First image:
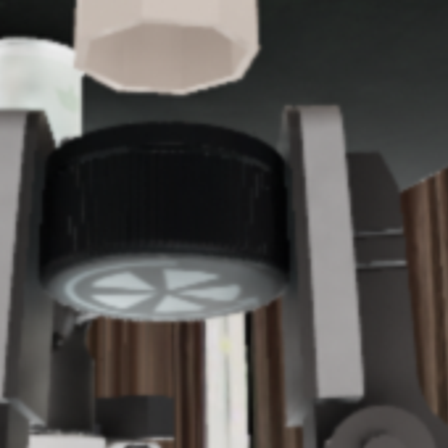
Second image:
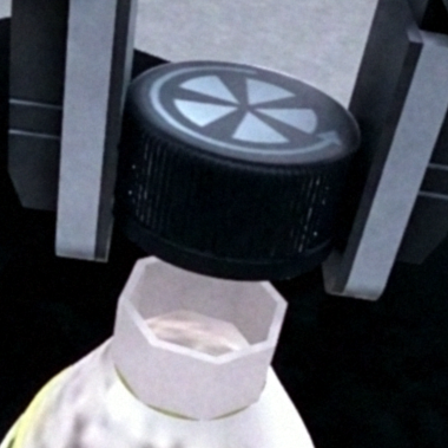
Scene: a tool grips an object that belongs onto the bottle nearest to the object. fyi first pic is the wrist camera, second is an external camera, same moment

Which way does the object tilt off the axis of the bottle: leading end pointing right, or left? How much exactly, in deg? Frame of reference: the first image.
0°
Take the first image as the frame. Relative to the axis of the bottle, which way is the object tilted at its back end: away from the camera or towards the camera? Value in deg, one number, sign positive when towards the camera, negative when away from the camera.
+6
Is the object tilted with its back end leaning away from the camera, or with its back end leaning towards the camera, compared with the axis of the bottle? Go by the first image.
towards
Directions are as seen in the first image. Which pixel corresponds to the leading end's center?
[165, 174]
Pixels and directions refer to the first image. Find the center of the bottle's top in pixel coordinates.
[164, 59]
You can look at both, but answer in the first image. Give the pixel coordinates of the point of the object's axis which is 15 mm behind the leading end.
[165, 284]
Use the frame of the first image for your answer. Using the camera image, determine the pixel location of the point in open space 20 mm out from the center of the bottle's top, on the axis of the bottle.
[165, 200]
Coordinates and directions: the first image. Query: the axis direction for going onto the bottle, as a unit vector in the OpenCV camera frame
[-0.01, -0.89, 0.46]
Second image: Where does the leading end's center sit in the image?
[223, 215]
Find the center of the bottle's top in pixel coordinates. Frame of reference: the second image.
[204, 301]
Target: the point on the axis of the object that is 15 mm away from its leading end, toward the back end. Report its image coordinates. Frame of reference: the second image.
[244, 115]
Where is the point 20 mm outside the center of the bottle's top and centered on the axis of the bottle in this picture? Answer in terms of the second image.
[228, 193]
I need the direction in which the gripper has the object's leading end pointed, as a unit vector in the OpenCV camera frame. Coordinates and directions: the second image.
[-0.17, 0.77, 0.62]
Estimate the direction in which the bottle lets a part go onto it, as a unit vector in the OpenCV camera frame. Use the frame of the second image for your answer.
[-0.17, 0.70, 0.70]
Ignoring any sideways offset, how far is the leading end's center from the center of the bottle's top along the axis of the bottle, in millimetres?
16.4 mm
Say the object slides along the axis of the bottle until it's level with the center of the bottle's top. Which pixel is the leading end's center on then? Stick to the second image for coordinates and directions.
[204, 302]
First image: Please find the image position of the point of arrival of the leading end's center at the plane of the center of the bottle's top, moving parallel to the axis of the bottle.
[164, 60]
